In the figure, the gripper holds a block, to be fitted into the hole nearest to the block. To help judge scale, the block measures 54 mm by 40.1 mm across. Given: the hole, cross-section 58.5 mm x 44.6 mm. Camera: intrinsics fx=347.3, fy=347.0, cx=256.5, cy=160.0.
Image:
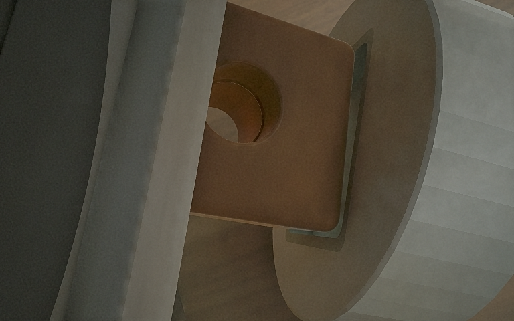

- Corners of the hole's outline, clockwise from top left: [312, 92], [368, 38], [340, 238], [287, 232]
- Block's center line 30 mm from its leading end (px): [226, 125]
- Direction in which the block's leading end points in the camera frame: [0.93, 0.20, 0.30]
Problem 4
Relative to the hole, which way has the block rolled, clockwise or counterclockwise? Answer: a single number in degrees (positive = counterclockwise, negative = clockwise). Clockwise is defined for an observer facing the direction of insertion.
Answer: 0.3
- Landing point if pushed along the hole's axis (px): [328, 149]
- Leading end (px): [315, 146]
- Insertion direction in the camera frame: [0.96, 0.23, 0.18]
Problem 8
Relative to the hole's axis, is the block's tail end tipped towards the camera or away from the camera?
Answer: Towards
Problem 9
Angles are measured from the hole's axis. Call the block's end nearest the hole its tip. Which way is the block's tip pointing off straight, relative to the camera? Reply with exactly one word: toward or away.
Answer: away
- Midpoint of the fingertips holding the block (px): [152, 117]
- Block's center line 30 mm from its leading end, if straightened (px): [225, 123]
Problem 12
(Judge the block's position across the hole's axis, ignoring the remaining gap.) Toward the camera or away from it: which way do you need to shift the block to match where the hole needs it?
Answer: Away
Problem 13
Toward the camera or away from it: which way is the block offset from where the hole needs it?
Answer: Toward
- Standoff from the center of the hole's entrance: 4.3 mm
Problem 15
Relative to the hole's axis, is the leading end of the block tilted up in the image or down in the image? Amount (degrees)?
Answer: Up, 1.1°
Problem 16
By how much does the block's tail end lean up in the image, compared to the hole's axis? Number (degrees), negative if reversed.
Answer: -1.1
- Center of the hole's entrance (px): [323, 148]
